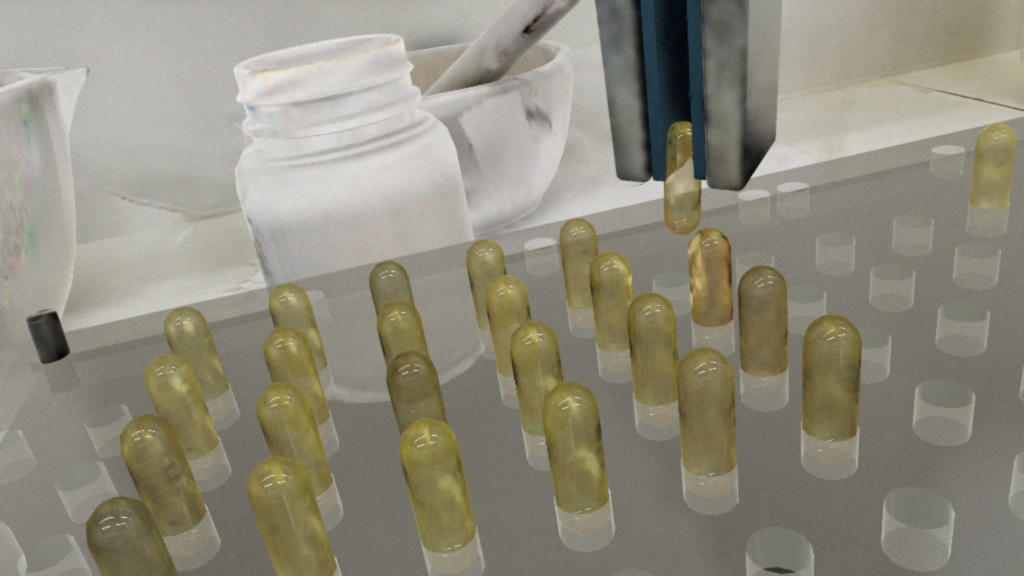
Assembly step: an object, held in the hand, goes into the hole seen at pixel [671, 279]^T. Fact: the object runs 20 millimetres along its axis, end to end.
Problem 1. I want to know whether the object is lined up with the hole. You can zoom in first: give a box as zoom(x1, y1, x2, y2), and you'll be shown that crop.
zoom(600, 70, 830, 300)
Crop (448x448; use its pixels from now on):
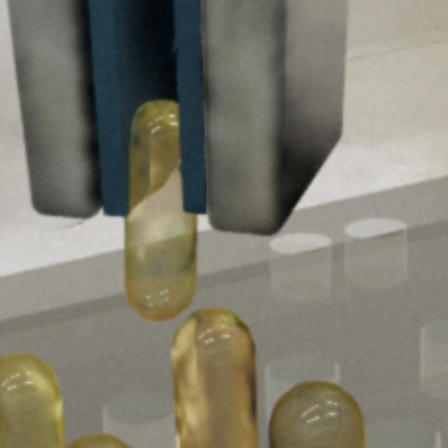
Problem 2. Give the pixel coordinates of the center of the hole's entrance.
(139, 408)
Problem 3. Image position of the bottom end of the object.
(159, 318)
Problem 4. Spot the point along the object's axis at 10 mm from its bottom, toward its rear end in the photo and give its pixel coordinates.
(160, 210)
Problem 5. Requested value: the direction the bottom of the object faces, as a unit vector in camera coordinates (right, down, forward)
[0.09, 0.90, 0.44]
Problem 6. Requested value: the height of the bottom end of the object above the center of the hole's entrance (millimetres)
6.2
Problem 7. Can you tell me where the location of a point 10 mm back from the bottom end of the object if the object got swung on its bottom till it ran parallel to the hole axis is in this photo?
(153, 210)
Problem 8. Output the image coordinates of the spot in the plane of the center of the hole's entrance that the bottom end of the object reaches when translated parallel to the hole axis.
(163, 382)
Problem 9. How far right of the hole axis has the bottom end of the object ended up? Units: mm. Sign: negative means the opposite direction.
2.2
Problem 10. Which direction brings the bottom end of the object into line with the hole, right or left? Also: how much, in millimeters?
2.2 mm left
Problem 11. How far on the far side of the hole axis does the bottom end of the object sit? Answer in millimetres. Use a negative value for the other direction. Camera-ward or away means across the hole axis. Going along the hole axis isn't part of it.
4.9
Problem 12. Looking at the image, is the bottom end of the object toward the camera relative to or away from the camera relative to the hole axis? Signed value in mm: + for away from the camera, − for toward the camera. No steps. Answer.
4.9
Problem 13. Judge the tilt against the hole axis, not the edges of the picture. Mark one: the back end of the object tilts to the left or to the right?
right
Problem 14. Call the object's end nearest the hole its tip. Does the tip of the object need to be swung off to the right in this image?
Yes.
